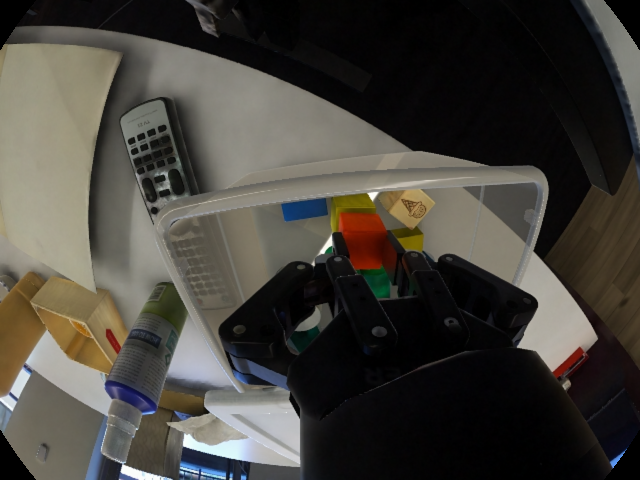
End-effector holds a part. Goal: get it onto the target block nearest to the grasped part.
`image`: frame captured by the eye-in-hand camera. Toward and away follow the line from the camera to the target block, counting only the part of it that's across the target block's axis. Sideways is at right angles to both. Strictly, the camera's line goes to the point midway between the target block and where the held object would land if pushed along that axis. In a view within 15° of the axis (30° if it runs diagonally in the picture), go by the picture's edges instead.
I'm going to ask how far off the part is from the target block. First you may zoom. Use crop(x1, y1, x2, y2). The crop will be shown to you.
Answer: crop(290, 170, 390, 270)
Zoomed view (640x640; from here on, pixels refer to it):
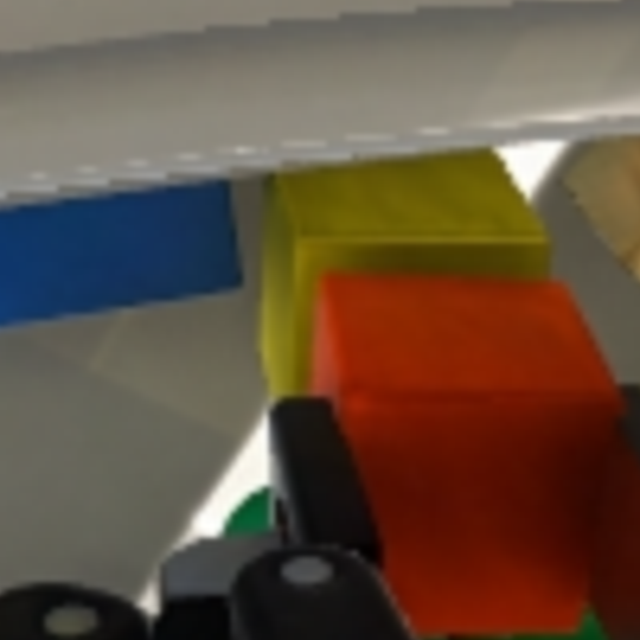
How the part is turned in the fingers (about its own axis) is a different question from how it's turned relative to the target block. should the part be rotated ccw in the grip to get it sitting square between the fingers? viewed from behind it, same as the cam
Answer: yes
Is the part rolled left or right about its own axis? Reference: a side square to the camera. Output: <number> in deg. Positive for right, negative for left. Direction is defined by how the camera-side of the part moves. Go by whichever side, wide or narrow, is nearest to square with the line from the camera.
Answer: 24
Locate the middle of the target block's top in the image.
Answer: (419, 356)
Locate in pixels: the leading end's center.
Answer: (430, 388)
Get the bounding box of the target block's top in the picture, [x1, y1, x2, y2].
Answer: [286, 237, 558, 469]
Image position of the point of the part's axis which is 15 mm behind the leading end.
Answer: (455, 456)
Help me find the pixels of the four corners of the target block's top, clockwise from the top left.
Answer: (294, 241), (558, 237), (531, 460), (286, 469)
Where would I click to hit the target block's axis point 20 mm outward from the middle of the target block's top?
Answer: (455, 441)
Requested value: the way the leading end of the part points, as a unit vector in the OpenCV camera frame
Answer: [-0.06, -0.52, 0.85]
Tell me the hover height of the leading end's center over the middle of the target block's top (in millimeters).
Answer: 4.2 mm
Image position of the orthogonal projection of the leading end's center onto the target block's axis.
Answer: (426, 372)
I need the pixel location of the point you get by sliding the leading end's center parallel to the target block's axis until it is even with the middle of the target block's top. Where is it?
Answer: (423, 372)
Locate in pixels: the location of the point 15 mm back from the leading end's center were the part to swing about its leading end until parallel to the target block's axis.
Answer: (457, 454)
